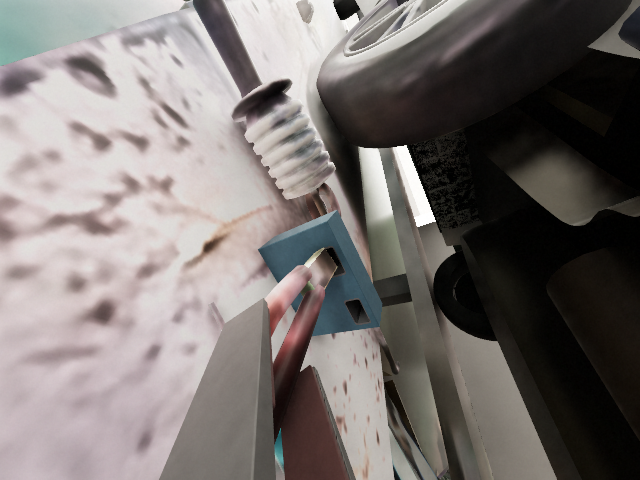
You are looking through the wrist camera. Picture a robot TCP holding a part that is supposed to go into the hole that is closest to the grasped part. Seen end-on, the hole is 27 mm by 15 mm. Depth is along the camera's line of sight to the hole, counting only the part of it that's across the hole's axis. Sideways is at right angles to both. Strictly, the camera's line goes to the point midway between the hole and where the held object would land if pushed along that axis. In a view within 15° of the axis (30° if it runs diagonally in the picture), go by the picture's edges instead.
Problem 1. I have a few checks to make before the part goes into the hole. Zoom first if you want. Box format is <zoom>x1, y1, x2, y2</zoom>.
<zoom>270, 230, 390, 350</zoom>
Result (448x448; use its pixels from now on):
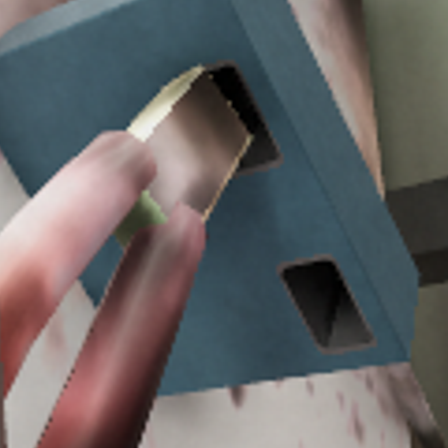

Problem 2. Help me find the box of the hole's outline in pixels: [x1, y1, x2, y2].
[179, 63, 281, 173]

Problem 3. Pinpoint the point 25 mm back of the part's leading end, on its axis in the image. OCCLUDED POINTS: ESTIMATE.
[180, 159]

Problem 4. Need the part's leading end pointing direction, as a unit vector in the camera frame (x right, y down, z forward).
[0.26, -0.37, 0.89]

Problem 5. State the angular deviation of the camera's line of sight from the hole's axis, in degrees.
33.5

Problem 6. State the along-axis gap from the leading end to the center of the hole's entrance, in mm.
0.7

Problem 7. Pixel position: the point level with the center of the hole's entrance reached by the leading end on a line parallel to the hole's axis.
[208, 105]

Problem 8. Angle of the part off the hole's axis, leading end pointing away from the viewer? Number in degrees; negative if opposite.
3.2

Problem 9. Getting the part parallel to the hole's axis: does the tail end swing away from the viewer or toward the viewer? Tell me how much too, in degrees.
3.2° away

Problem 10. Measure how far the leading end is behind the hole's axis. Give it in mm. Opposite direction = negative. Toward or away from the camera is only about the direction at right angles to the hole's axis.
-0.5

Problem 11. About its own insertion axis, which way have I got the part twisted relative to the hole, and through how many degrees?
Counterclockwise, through 10.7 degrees.

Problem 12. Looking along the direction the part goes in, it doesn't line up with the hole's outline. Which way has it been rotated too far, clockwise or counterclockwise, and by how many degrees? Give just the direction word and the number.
counterclockwise 10.7

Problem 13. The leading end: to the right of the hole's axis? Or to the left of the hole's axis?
Left

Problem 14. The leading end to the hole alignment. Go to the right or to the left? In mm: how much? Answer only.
6.3 mm right

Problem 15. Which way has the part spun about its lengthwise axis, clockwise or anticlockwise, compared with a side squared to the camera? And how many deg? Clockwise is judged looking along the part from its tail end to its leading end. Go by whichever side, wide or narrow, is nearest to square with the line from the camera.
28.0° clockwise

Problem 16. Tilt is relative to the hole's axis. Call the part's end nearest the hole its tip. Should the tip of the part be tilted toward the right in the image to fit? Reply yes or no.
yes

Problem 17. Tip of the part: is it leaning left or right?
Left.
